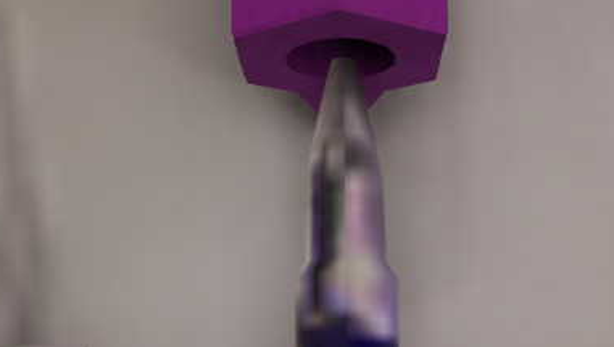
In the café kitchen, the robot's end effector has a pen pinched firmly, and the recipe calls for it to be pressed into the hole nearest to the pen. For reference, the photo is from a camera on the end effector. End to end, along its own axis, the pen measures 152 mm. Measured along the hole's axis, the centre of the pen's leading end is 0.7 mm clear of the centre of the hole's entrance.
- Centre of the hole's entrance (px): [340, 60]
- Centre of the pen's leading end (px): [343, 60]
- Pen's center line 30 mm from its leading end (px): [348, 312]
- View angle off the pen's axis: 69°
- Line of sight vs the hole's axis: 68°
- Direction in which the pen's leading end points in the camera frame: [-0.02, -1.00, 0.08]
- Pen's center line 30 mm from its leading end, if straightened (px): [346, 312]
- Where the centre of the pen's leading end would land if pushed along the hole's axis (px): [342, 54]
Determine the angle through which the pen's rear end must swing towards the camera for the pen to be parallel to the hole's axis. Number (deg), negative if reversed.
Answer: 1
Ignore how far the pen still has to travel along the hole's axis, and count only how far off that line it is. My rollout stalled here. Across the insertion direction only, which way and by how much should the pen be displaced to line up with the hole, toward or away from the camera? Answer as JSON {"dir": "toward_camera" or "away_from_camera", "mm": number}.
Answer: {"dir": "away_from_camera", "mm": 2}
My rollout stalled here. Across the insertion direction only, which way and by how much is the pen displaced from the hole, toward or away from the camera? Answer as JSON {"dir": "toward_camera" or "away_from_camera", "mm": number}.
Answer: {"dir": "toward_camera", "mm": 2}
